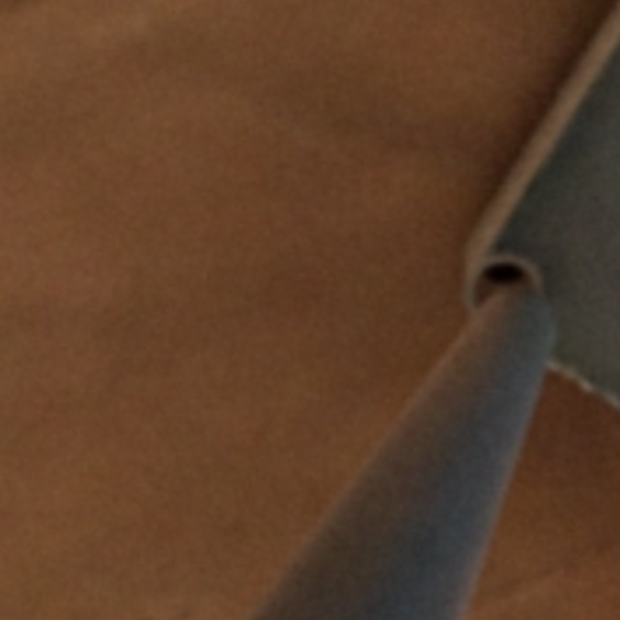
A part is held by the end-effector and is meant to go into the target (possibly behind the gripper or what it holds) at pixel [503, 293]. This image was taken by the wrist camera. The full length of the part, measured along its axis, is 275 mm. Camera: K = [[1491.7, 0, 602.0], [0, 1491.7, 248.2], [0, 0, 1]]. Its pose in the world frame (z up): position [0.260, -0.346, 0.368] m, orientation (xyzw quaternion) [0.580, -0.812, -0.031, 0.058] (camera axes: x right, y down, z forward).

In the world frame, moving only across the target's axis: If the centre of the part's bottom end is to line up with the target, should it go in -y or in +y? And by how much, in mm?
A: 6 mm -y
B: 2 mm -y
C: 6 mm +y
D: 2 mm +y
D
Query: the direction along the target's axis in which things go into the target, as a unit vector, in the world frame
[0.00, 0.00, -1.00]
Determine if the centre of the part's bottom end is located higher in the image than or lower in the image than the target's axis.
lower
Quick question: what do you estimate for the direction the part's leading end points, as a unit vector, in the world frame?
[-0.05, -0.07, -1.00]
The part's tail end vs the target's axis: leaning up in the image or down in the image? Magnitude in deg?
1° up
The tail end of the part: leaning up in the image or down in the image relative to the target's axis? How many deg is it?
1° up
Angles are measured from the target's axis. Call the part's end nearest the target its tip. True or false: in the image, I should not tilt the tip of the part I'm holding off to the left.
False
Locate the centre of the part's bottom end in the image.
(521, 317)
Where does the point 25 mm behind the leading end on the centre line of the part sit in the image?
(512, 336)
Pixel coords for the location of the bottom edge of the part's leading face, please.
(521, 347)
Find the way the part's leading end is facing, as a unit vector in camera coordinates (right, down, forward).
[0.02, -0.09, 1.00]
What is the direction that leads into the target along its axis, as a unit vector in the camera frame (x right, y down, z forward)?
[-0.06, -0.12, 0.99]
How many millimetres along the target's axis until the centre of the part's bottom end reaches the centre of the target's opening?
Unclear from nearly end-on: about 0 to 28 mm. A side view would settle it.
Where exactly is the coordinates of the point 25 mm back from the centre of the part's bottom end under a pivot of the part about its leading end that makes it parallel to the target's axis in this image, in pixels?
(522, 339)
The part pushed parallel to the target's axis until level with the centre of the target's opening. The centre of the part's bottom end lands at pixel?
(521, 311)
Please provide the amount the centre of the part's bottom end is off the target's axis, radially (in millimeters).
5
